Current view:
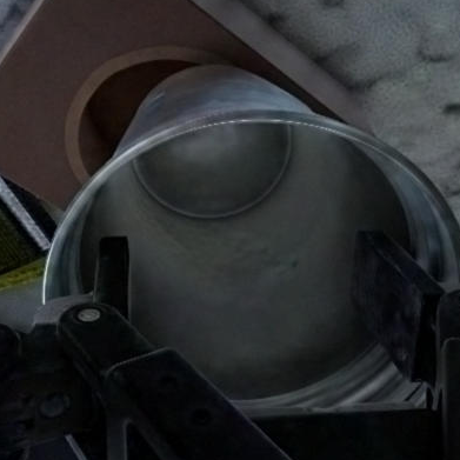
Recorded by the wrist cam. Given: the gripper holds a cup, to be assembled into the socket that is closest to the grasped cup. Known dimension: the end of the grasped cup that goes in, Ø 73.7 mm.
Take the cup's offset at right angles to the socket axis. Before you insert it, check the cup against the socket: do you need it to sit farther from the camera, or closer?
Farther
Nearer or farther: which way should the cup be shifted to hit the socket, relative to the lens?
Farther
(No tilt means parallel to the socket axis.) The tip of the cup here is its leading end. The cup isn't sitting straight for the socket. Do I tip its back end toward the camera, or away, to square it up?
Away
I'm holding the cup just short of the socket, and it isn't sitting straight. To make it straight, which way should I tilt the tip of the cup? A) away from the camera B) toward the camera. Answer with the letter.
B
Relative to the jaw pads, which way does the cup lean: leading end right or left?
right
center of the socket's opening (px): [168, 142]
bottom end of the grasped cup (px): [212, 141]
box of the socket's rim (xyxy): [78, 59, 257, 215]
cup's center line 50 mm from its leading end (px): [224, 191]
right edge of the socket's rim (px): [258, 135]
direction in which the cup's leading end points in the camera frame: [-0.02, -0.39, 0.92]
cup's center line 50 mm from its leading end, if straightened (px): [222, 216]
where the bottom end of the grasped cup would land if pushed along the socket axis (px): [210, 132]
